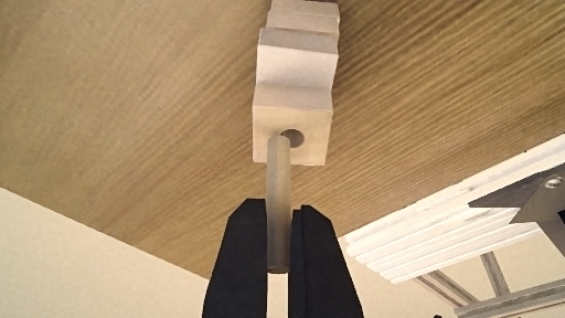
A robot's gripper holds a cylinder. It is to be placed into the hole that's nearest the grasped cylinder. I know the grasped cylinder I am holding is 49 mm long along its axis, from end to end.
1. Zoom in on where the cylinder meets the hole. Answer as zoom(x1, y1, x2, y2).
zoom(220, 110, 340, 230)
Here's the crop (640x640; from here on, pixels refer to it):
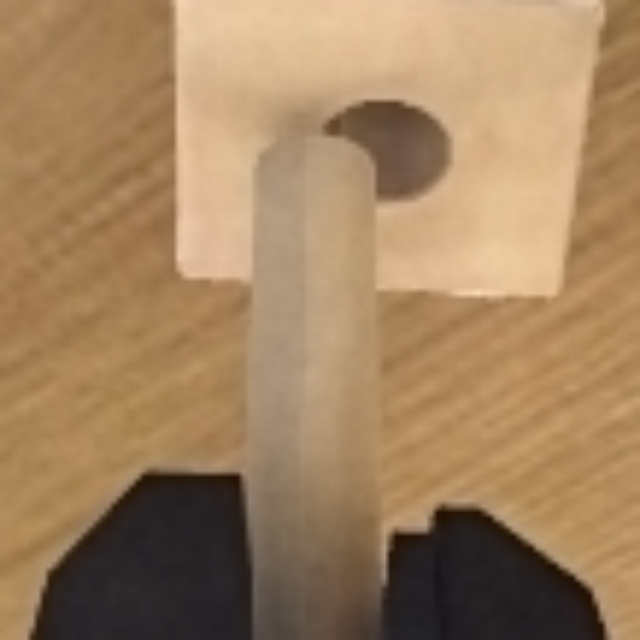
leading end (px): (314, 169)
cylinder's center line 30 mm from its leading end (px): (312, 558)
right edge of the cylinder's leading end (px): (375, 169)
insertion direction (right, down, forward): [0.03, -0.71, 0.71]
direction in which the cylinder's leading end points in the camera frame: [0.00, -0.85, 0.53]
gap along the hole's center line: 2 mm
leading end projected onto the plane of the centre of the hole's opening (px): (316, 147)
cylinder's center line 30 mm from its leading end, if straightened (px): (294, 502)
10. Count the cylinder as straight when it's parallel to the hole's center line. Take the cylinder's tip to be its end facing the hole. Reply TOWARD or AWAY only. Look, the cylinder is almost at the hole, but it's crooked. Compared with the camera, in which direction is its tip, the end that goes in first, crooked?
TOWARD
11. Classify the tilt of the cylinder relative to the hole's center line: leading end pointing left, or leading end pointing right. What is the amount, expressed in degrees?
left, 2 deg
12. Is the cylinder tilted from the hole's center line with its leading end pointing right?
no
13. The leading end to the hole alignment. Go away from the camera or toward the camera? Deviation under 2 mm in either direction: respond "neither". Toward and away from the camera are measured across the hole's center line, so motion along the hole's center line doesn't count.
neither
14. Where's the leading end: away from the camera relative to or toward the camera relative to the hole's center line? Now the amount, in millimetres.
0 mm
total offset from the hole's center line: 5 mm
